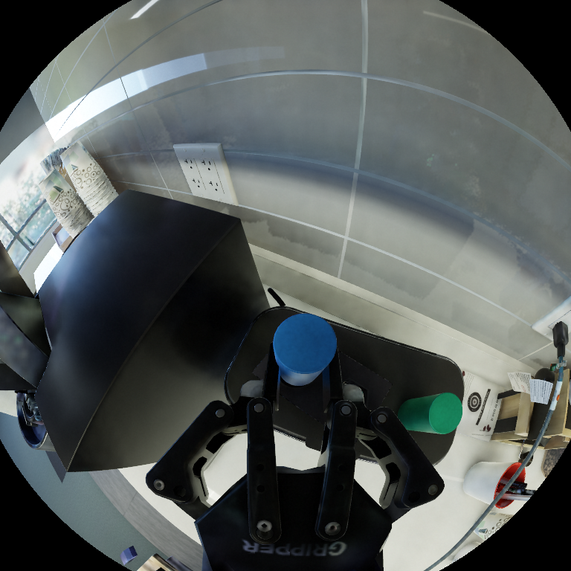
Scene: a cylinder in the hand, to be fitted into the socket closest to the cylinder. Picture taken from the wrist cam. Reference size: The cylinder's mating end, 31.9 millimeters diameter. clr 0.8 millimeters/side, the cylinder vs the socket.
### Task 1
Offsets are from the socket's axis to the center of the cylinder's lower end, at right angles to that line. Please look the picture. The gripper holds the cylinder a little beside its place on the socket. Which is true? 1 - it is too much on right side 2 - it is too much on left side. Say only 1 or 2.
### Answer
1

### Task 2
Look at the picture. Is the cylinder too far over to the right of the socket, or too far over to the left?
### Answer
right

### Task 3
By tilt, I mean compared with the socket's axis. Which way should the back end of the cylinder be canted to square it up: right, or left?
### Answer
It should be canted left.

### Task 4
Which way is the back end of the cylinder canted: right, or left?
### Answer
It's canted right.
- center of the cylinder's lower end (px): (299, 365)
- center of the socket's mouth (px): (296, 366)
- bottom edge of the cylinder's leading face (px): (299, 386)
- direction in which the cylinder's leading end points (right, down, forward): [0.01, 0.51, 0.86]
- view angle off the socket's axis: 11 deg
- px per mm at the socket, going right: 1.3

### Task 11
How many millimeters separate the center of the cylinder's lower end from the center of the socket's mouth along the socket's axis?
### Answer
Can't tell exactly from nearly end-on: about 2 to 21 mm. A side view would help.
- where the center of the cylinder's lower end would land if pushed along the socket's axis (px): (299, 366)
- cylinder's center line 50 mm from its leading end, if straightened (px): (295, 346)
